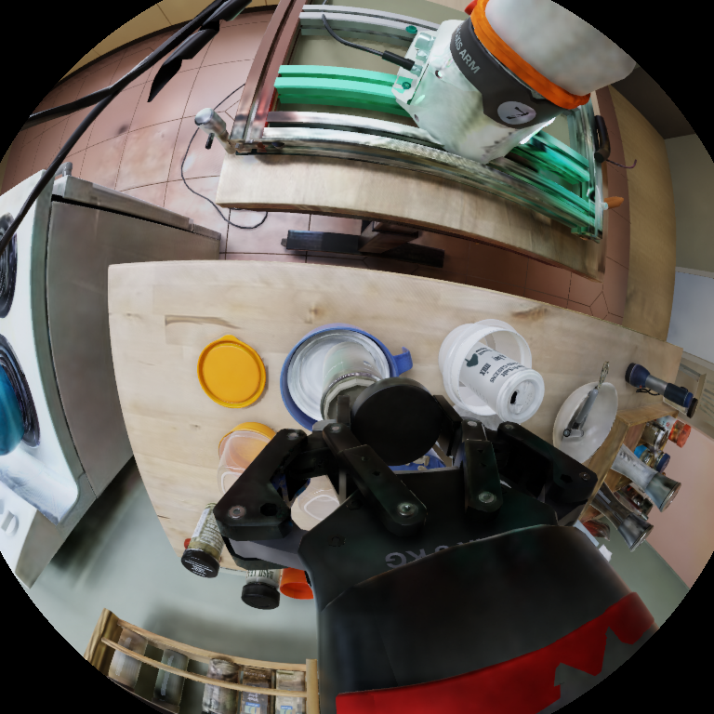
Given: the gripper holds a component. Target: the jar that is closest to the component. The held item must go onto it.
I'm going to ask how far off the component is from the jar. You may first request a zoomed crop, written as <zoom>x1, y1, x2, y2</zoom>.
<zoom>290, 310, 510, 530</zoom>
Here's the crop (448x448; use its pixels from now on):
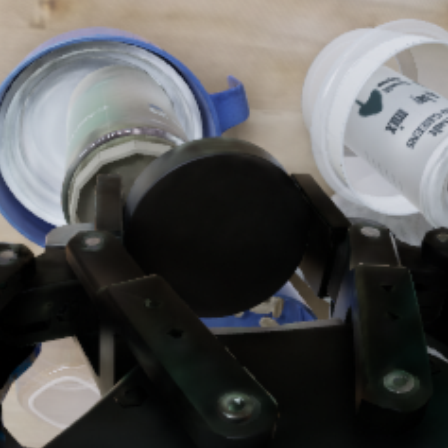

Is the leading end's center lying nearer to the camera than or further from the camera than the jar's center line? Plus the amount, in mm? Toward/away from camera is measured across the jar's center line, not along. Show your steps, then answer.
Leading end at [211, 221], jar at [140, 213]
Gap along the axis ≈ 20.1 mm
Pushed straight on, it lands at [197, 190]
Its miss has a component of 3.8 px nearer to the camera
Scale that way ≈ 2.81 px/mm
Offset = 3.8 / 2.81 = 1.4 mm
Final answer: 1.4 mm nearer

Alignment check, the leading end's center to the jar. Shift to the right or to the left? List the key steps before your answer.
Leading end at [211, 221], jar at [140, 213]
Gap along the axis ≈ 20.1 mm
Pushed straight on, it lands at [197, 190]
Its miss has a component of 61.8 px to the right
Scale that way ≈ 3.22 px/mm
Offset = 61.8 / 3.22 = 19.2 mm
Final answer: left

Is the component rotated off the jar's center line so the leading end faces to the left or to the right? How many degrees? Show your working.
Leading end at [211, 221]
10 mm back along its center line: [218, 237]
If it were straight, that would be at [220, 239]
The difference has a component of 0.7 px to the left
At about 3.79 px/mm, that's 0.7 / 3.79 = 0.2 mm
Its back end leans asin(0.2 / 10) = 1° that way, so its leading end points to the right
Final answer: 1 deg right

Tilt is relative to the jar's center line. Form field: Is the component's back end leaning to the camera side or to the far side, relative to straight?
The back end leans 4° to the camera side.

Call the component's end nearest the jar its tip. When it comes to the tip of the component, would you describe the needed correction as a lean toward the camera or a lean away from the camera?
Toward
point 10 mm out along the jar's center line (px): [143, 229]
